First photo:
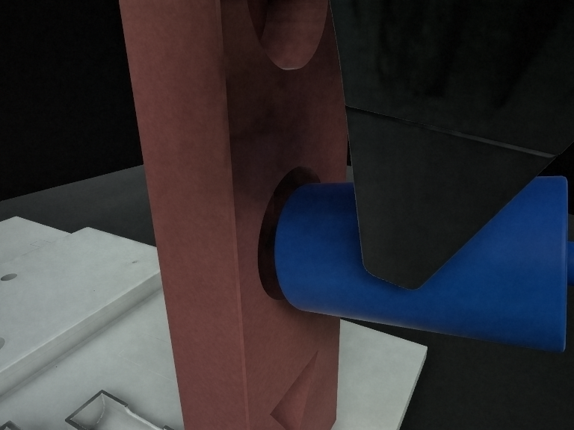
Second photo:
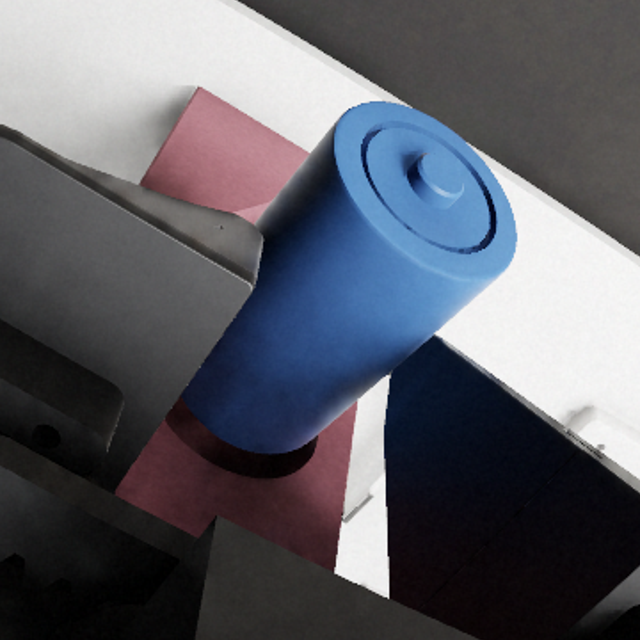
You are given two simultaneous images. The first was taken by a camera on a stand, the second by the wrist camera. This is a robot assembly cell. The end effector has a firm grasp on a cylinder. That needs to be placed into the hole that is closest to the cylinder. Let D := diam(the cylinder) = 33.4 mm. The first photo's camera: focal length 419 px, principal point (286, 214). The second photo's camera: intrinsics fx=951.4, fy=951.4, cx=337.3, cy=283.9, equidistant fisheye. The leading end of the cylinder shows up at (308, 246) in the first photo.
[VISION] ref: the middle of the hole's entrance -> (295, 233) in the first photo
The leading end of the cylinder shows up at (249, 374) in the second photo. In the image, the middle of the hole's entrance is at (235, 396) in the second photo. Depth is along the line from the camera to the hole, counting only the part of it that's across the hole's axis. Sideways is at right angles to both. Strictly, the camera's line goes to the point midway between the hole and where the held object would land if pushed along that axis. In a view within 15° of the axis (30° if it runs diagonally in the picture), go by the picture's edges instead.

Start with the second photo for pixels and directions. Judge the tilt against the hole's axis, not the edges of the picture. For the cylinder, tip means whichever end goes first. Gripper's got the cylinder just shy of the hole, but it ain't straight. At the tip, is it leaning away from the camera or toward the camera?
Away
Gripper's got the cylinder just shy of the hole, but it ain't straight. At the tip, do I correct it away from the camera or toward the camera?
Toward
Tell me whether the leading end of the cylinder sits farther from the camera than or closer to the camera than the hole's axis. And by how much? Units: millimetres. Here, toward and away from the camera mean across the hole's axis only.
3 mm farther
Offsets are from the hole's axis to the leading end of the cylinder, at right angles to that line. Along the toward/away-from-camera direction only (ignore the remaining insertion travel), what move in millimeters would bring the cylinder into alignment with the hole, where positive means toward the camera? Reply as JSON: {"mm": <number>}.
{"mm": 3}
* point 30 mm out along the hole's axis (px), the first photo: (405, 259)
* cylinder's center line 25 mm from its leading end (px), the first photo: (399, 252)
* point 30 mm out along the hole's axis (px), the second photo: (320, 289)
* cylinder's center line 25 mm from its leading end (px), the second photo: (318, 303)
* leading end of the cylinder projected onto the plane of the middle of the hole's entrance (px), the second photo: (239, 387)
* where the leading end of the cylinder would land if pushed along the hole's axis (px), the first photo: (294, 243)
